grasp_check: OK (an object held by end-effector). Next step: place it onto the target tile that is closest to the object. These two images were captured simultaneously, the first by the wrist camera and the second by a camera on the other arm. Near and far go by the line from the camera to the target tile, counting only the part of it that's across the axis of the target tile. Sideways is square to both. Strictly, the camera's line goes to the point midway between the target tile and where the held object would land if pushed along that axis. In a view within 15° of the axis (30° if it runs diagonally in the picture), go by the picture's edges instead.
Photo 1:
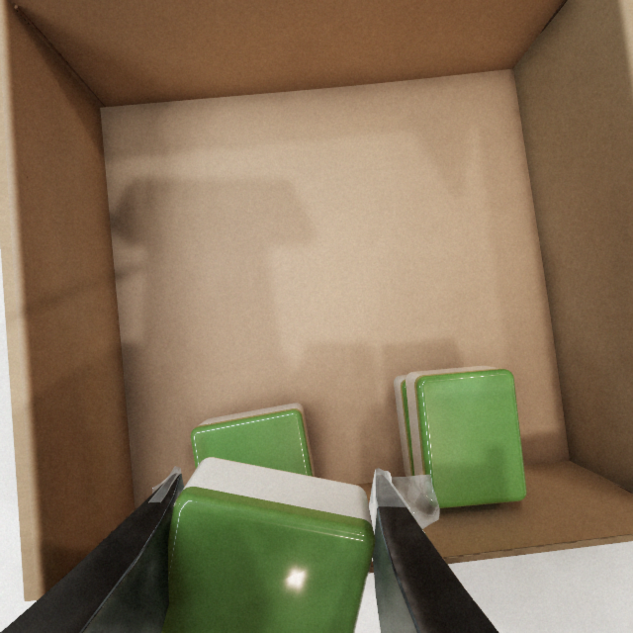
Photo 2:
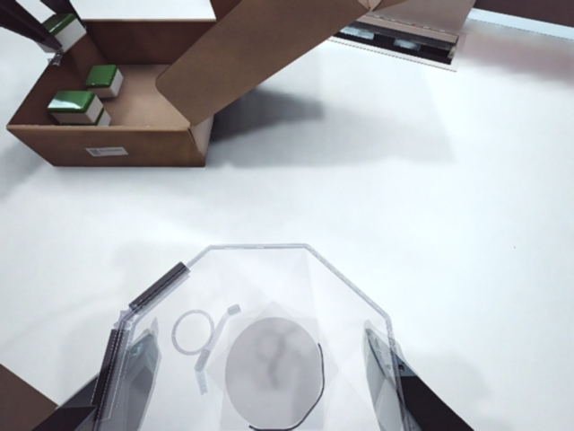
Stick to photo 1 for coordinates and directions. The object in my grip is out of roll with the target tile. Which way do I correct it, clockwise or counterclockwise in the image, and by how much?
Counterclockwise, by 21°.
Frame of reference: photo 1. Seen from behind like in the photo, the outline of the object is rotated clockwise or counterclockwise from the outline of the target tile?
clockwise
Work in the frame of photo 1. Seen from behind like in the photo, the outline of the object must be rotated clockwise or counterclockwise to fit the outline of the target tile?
counterclockwise
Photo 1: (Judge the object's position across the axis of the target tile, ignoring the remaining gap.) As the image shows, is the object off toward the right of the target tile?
Yes
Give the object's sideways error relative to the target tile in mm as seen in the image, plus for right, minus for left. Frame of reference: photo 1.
+13.4 mm
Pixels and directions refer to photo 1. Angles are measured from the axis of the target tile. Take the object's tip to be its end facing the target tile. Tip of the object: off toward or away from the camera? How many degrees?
Toward, 9°
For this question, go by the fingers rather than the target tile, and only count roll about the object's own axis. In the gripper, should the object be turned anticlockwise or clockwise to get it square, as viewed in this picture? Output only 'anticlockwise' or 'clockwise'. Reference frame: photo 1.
anticlockwise
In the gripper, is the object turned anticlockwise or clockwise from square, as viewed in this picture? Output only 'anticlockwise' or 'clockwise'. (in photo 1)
clockwise
